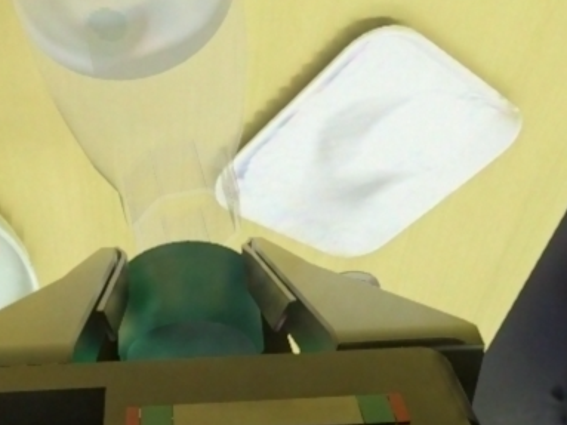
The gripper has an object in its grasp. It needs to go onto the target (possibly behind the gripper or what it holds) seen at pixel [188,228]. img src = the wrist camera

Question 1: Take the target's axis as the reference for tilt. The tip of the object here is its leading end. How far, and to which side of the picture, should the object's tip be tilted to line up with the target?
9° to the left
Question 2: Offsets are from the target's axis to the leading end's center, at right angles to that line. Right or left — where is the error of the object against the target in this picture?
Left
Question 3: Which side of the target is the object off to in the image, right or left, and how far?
Left, 3 mm
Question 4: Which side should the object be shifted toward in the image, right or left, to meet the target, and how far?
Right, 3 mm
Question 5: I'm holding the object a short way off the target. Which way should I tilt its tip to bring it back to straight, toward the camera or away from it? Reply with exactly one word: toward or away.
toward
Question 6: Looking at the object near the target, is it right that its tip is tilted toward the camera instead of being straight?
No
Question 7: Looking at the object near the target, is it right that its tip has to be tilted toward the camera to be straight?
Yes
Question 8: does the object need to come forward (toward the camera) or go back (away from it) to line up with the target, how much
forward, 10 mm
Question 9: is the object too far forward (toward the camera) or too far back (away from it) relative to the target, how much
too far back, 10 mm
